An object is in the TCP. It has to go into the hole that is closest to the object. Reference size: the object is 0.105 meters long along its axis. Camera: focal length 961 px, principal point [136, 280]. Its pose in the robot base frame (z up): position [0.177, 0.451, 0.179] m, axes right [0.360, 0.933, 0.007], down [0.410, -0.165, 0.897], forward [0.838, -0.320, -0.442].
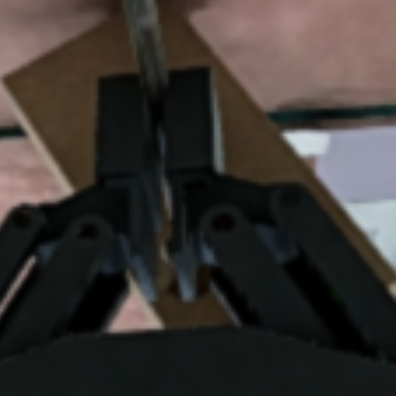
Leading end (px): [186, 252]
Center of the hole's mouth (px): [189, 272]
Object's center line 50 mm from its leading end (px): [147, 64]
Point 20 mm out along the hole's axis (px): [179, 226]
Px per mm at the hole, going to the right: 4.7
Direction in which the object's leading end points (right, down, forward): [0.16, 0.57, 0.80]
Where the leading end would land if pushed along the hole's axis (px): [192, 282]

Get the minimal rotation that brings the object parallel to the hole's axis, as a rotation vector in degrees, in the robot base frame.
[2, 9, -1]

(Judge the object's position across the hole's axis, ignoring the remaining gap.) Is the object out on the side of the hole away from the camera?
No

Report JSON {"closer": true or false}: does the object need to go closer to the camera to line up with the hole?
{"closer": false}

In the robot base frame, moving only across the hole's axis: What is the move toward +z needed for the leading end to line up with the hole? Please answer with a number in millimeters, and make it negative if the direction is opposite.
-2.5

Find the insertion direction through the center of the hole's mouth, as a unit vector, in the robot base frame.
[0.97, -0.22, 0.00]

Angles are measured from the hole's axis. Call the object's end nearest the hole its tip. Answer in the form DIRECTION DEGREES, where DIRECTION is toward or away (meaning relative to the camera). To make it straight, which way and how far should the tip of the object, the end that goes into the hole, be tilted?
away 9

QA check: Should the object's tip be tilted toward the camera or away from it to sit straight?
The tip should be tilted 9° away from the camera.
